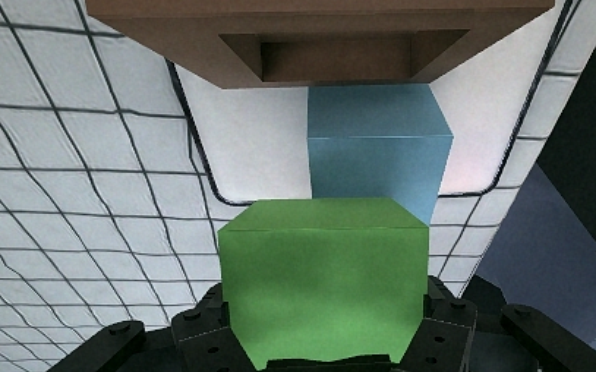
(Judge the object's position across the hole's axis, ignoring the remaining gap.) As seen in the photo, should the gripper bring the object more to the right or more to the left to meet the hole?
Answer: It should bring it more to the right.
